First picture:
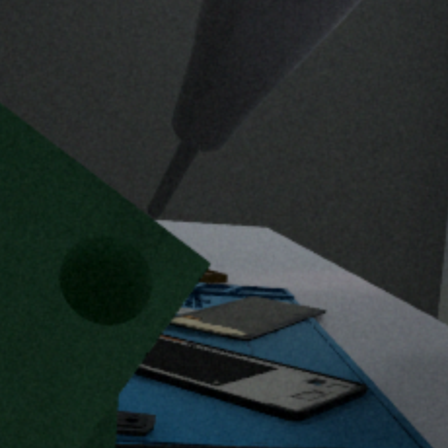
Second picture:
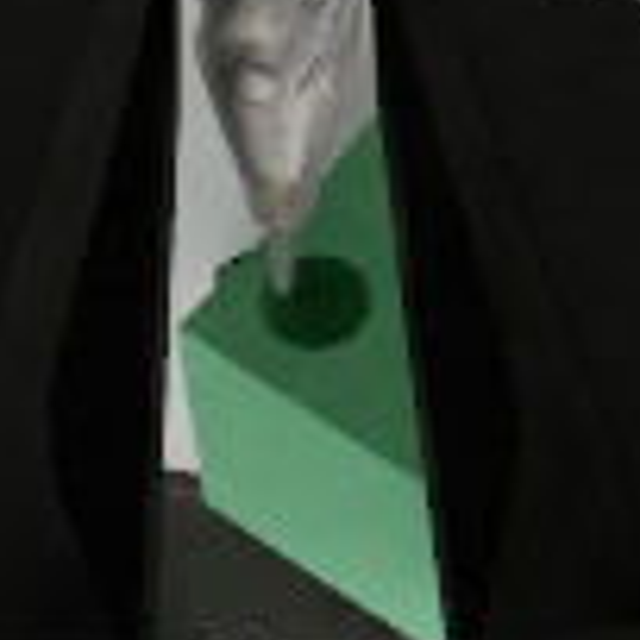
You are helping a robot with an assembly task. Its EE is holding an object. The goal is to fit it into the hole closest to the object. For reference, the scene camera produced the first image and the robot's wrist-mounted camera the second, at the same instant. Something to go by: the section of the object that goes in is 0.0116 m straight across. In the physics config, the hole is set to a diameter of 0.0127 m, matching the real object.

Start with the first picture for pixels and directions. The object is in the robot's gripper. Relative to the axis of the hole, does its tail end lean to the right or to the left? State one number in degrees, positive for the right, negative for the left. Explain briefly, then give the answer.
Leading end at [154, 210]
30 mm back along its center line: [244, 45]
If it were straight, that would be at [250, 63]
The difference has a component of 4.7 px to the left
At about 10.57 px/mm, that's 4.7 / 10.57 = 0.4 mm
Its tail end leans asin(0.4 / 30) = 1° that way, so its leading end points to the right
=> -1
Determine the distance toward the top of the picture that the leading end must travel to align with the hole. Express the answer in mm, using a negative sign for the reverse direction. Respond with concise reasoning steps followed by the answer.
Leading end at [154, 210], hole at [106, 279]
Gap along the axis ≈ 12.1 mm
Pushed straight in, it lands at [129, 248]
Its miss has a component of 33.8 px toward the top of the picture
Scale that way ≈ 6.76 px/mm
Offset = 33.8 / 6.76 = 5.0 mm
=> -5.0
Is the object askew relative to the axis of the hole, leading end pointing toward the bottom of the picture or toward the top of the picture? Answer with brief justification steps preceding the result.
Leading end at [154, 210]
30 mm back along its center line: [244, 45]
If it were straight, that would be at [250, 63]
The difference has a component of 17.4 px toward the top of the picture
At about 8.93 px/mm, that's 17.4 / 8.93 = 1.9 mm
Its tail end leans asin(1.9 / 30) = 4° that way, so its leading end points toward the bottom of the picture
=> down
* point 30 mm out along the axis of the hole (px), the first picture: [176, 171]
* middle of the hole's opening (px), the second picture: [315, 301]
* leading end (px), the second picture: [282, 284]
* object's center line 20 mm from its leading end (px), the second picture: [280, 193]
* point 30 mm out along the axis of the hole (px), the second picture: [313, 153]
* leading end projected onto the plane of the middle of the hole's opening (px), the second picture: [285, 336]
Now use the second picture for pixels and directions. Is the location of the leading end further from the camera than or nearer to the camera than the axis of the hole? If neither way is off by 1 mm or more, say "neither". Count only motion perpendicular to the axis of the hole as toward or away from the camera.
nearer
